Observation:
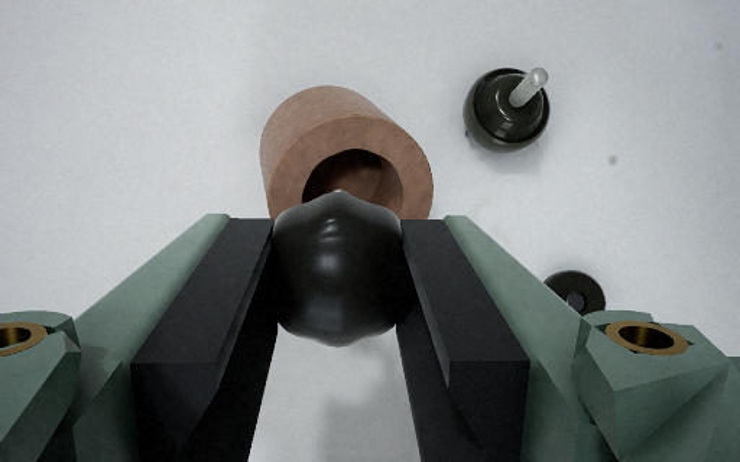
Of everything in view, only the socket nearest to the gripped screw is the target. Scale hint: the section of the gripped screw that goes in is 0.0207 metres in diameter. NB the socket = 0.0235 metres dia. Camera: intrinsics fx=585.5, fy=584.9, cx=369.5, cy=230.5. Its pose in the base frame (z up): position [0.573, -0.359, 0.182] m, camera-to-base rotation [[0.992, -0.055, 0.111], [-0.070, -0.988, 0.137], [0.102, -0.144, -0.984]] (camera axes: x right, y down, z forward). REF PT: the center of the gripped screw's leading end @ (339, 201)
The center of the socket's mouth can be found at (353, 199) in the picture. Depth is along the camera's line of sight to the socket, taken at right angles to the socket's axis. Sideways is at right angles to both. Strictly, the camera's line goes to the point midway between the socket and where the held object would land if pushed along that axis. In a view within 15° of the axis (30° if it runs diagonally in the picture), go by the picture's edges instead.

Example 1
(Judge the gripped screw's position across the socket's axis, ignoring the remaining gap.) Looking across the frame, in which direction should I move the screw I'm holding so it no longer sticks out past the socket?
To the right.

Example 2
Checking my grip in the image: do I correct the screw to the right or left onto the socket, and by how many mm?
Right, 3 mm

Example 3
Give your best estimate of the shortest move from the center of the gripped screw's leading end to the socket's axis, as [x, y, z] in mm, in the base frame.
[4.4, -1.7, -1.5]

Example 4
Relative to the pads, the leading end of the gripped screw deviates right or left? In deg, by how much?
0°

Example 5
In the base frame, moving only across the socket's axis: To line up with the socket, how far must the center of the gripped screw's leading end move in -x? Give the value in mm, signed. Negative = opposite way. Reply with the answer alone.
-4

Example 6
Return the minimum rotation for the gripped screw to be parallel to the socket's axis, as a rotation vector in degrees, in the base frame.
[-5, 9, 6]

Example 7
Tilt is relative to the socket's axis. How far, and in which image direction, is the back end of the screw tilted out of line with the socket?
12° to the left

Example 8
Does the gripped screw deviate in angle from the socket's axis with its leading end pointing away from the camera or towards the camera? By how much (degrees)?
0°

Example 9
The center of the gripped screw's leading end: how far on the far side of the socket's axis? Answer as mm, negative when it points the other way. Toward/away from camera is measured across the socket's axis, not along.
-4

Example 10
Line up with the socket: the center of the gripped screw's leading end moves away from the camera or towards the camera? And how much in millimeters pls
4 mm away

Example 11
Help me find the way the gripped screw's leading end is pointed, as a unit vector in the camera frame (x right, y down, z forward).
[-0.04, -0.48, 0.88]

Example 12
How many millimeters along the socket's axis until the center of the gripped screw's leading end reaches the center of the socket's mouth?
7 mm

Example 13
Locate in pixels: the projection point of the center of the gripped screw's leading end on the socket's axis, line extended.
(359, 209)

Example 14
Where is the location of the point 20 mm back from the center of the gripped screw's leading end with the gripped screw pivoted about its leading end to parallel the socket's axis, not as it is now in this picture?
(357, 238)

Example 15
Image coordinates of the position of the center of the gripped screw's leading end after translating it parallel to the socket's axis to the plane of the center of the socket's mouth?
(334, 191)
